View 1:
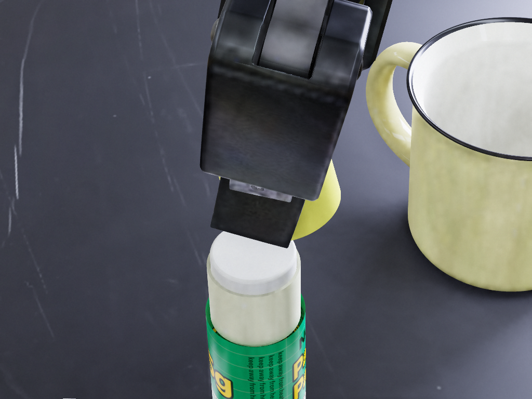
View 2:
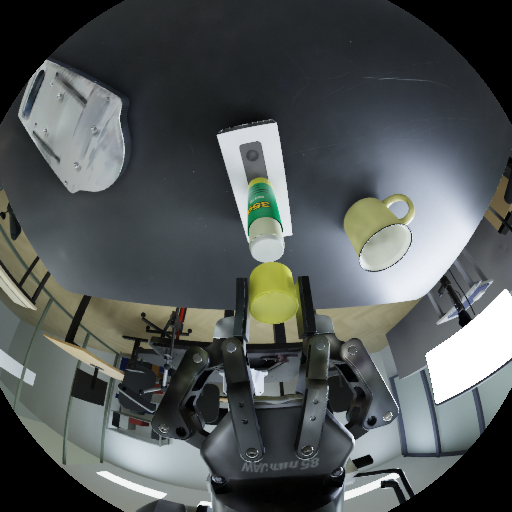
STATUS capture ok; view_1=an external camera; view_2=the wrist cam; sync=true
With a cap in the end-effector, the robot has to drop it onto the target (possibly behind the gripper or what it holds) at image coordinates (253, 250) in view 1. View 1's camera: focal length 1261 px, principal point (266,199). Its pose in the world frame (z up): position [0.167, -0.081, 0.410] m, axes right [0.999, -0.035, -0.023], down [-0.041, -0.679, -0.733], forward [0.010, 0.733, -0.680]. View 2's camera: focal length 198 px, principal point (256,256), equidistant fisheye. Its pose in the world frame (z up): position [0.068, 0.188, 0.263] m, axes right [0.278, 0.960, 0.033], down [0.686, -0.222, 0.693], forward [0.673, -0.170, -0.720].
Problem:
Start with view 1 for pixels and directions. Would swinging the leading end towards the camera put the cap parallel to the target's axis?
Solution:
no
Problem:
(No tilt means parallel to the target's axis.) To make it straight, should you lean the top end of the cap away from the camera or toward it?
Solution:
toward
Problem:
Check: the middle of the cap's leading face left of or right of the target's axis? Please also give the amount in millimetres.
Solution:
9.8 mm right
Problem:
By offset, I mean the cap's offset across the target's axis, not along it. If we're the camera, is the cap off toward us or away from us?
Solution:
toward us
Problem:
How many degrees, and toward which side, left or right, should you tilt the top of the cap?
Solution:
13 degrees, right
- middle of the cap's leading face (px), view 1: (286,203)
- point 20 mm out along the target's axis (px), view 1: (250,199)
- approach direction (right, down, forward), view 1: [0.02, 0.73, 0.68]
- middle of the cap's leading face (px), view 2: (271,279)
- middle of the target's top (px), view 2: (267,251)
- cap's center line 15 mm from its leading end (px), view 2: (272,293)
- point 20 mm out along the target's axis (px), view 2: (269,271)
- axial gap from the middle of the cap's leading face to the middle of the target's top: 18.8 mm
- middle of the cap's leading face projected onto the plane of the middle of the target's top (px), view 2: (269,260)
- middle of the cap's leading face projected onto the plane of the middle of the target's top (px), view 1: (287,252)
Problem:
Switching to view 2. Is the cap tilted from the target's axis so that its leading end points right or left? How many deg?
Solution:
0°
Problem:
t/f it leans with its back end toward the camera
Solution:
true
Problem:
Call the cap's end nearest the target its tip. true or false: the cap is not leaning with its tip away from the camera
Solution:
false
